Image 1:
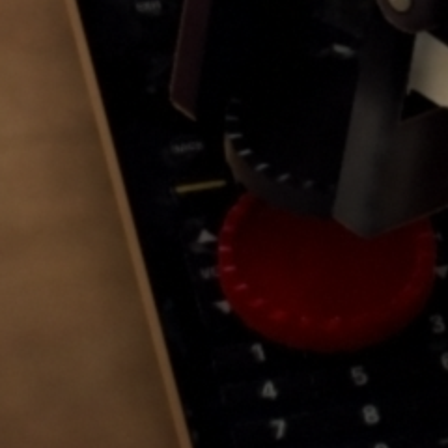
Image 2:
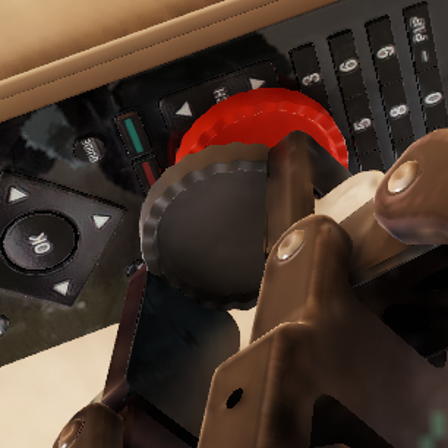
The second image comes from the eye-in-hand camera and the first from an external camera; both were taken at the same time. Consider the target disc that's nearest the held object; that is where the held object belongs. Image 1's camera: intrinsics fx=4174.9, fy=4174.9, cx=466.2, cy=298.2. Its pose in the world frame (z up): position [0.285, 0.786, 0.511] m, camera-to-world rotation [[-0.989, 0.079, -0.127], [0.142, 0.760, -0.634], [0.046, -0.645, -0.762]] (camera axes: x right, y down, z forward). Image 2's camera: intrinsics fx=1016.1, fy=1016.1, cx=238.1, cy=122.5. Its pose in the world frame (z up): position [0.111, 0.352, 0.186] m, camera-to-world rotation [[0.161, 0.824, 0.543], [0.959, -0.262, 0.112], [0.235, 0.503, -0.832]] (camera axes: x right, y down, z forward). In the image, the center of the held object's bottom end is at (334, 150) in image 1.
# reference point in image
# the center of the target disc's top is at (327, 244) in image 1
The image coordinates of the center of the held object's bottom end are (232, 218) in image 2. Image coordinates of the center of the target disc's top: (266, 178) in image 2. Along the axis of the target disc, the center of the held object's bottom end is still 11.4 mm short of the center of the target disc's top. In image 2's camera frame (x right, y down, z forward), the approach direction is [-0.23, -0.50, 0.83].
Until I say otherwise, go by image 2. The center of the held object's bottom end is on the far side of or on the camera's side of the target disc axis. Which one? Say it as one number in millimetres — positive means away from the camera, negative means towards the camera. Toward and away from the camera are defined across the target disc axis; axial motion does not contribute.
-3.4
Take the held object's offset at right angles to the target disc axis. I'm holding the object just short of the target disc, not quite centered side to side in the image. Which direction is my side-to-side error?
Leftward.
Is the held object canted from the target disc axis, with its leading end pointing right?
Yes
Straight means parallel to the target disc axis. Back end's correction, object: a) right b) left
a
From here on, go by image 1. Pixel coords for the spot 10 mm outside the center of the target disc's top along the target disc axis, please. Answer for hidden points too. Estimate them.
(328, 201)
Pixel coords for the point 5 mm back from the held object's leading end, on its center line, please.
(335, 124)
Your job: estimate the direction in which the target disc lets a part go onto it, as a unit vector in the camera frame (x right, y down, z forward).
[-0.05, 0.65, 0.76]
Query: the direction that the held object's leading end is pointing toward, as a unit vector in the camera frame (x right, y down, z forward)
[-0.03, 0.73, 0.68]
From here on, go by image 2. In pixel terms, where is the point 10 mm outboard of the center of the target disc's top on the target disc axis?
(280, 209)
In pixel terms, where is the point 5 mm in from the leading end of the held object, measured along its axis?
(236, 236)
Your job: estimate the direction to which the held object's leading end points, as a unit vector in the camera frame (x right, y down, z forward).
[-0.12, -0.53, 0.84]
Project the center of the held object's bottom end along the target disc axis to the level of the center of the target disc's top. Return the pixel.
(218, 183)
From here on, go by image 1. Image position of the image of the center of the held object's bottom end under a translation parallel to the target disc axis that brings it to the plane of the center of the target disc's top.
(332, 200)
